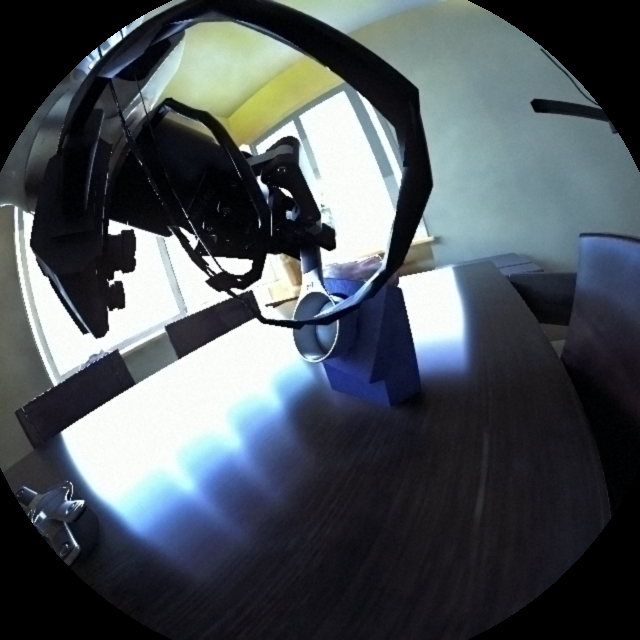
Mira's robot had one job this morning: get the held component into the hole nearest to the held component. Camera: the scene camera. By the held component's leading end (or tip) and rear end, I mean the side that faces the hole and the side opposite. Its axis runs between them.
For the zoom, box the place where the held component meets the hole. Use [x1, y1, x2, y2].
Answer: [270, 260, 410, 400]
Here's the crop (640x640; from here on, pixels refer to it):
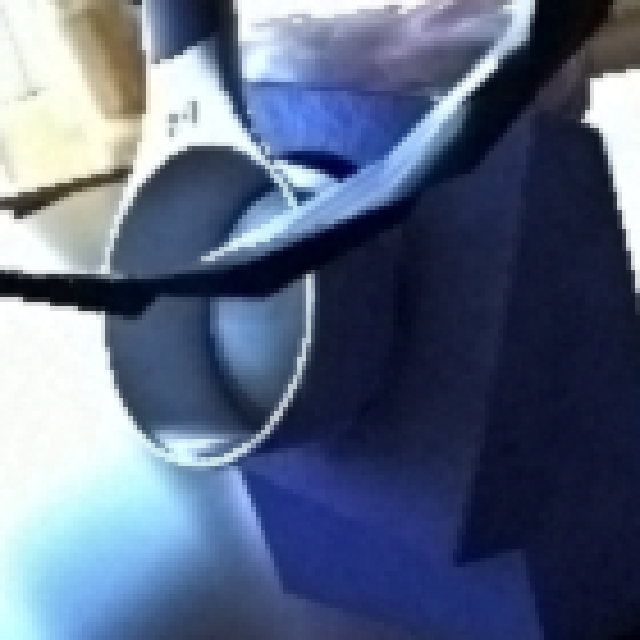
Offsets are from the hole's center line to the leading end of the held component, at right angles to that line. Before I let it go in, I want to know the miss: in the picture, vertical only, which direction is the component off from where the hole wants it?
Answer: Down
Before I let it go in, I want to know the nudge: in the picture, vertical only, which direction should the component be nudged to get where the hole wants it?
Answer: Up
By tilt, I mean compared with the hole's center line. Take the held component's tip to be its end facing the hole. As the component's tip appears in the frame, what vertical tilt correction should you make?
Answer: Tip tilted up
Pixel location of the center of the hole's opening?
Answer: (298, 293)
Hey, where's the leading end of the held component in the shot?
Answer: (294, 308)
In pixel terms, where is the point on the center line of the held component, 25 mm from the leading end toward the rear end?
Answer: (193, 302)
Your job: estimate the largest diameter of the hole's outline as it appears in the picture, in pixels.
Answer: 287 px
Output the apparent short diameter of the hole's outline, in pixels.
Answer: 206 px
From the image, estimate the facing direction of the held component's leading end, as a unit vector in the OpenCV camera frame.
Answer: [0.75, 0.06, 0.66]
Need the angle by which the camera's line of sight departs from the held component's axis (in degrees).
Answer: 46 deg
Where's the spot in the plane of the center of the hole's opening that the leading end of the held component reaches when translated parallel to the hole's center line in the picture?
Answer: (301, 308)
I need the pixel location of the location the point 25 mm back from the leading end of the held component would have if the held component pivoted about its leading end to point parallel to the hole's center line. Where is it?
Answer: (194, 307)
